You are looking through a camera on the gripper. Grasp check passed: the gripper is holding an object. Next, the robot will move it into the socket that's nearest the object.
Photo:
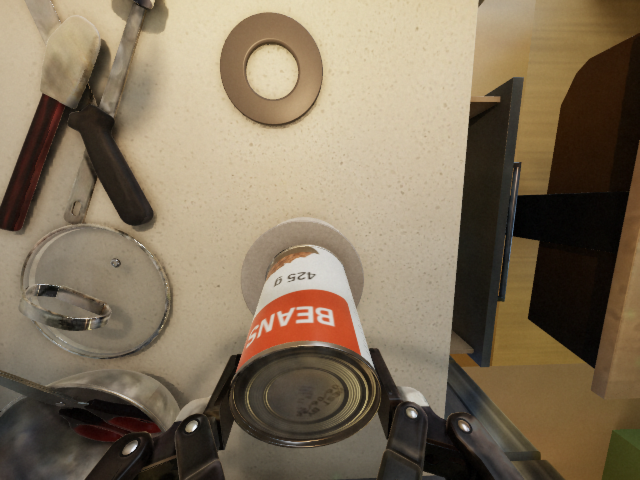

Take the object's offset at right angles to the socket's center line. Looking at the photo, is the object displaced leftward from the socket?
No
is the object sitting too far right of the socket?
yes
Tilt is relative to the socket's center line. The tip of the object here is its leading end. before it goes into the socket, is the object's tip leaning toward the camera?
yes
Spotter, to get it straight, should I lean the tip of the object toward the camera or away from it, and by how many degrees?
Away from the camera, 13°
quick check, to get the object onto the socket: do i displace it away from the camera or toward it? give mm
away from the camera, 6 mm
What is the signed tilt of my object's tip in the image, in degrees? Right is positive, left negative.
-2°
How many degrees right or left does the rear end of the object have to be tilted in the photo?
2° left.
